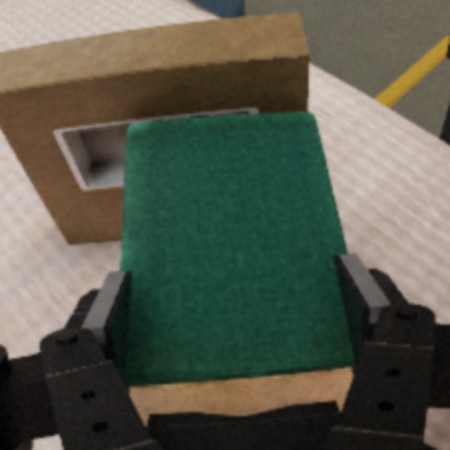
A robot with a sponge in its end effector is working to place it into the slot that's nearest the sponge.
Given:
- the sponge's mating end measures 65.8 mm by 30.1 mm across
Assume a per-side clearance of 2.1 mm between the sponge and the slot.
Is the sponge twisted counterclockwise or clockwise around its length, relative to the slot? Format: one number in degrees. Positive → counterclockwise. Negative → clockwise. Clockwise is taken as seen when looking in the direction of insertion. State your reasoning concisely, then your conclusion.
Across its leading end, its midline runs from (135, 152) to (309, 140)
Matched to the slot, that would run from (136, 155) to (310, 136)
So it's rolled about 3° clockwise
So: -3

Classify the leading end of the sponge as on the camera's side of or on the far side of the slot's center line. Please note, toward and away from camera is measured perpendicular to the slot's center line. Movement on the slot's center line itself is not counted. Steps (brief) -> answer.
Leading end at (222, 145), slot at (161, 151)
Gap along the axis ≈ 3.5 mm
Pushed straight in, it lands at (222, 138)
Its miss has a component of 12.9 px towards the camera
Scale that way ≈ 1.78 px/mm
Offset = 12.9 / 1.78 = 7.2 mm
So: Camera's side

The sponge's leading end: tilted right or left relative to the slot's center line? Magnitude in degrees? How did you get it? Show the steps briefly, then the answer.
Leading end at (222, 145)
50 mm back along its center line: (230, 253)
If it were straight, that would be at (228, 263)
The difference has a component of 1.3 px right
At about 3.21 px/mm, that's 1.3 / 3.21 = 0.4 mm
Its rear end leans asin(0.4 / 50) = 0° that way
So: 0 deg

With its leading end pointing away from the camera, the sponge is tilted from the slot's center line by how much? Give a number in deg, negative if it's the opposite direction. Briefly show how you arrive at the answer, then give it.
Leading end at (222, 145)
50 mm back along its center line: (230, 253)
If it were straight, that would be at (228, 263)
The difference has a component of 9.8 px towards the camera
At about 1.64 px/mm, that's 9.8 / 1.64 = 6.0 mm
Its rear end leans asin(6.0 / 50) = 7° that way, so its leading end points away from the camera
So: 7
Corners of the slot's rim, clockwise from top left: (60, 131), (250, 110), (255, 171), (86, 188)
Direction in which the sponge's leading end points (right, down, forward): [-0.05, -0.76, 0.65]
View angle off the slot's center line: 48 deg
